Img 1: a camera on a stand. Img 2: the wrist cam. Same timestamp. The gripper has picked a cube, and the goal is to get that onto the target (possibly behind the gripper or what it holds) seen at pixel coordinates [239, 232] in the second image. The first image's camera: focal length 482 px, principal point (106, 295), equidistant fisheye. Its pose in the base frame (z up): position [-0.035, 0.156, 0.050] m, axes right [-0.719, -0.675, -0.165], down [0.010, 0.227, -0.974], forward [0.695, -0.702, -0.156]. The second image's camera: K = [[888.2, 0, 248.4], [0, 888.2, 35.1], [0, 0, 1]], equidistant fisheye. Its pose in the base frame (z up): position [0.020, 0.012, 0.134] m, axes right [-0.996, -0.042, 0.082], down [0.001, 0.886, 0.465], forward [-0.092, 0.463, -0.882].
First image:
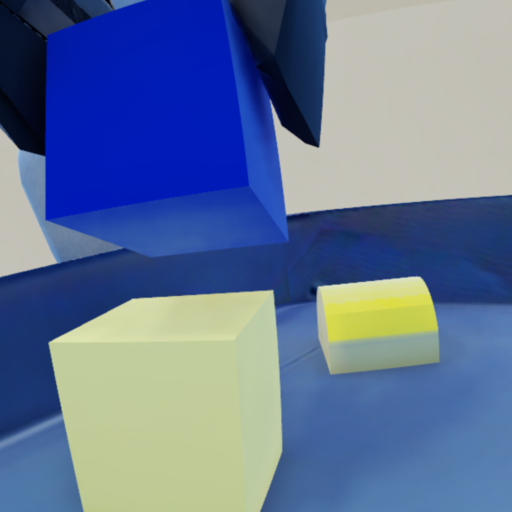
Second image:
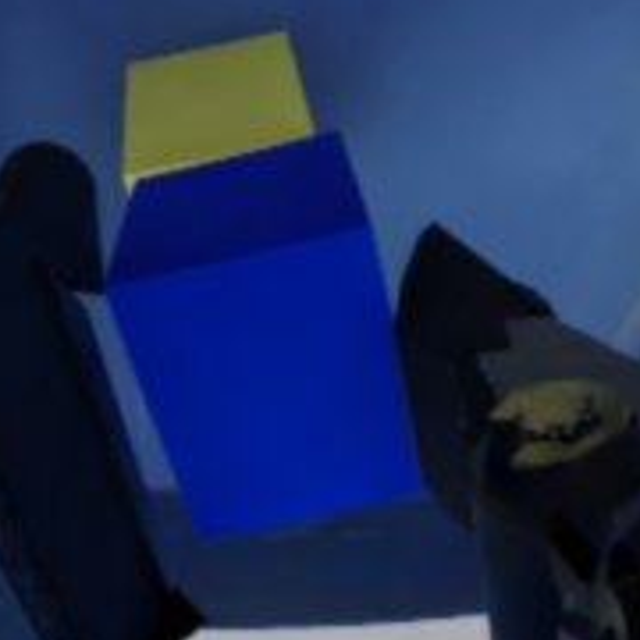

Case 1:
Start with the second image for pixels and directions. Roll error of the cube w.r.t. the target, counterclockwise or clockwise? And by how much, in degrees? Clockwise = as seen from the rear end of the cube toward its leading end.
Counterclockwise, 2°
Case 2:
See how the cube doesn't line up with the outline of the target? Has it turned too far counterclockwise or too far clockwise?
counterclockwise
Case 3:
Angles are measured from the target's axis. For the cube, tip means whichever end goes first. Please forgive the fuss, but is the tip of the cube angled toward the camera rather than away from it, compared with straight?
No
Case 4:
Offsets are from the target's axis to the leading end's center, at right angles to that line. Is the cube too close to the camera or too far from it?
Too close
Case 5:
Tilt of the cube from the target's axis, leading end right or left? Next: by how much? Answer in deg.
Right, 2°
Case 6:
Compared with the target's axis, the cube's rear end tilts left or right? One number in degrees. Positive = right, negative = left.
-2
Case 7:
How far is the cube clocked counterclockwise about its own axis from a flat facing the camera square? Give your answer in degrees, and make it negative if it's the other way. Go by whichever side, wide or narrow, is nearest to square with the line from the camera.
+10
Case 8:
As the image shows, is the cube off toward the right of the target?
Yes
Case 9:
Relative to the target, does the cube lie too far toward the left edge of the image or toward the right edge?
It lies too far toward the right edge.
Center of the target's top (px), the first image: (171, 314)
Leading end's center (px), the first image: (186, 231)
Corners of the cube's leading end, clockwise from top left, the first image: (45, 220), (249, 185), (288, 242), (150, 257)
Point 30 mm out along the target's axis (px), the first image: (140, 121)
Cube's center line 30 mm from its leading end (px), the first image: (172, 63)
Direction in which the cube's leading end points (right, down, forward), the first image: [0.03, 0.99, -0.10]
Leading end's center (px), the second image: (269, 273)
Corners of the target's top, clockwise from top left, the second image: (121, 176), (316, 135), (344, 279), (172, 314)
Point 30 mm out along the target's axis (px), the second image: (257, 388)
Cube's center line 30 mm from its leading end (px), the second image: (278, 401)
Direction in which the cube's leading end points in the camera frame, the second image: [-0.01, -0.20, 0.98]
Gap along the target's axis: 12.3 mm
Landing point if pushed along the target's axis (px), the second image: (261, 216)
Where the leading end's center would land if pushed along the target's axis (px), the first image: (197, 309)
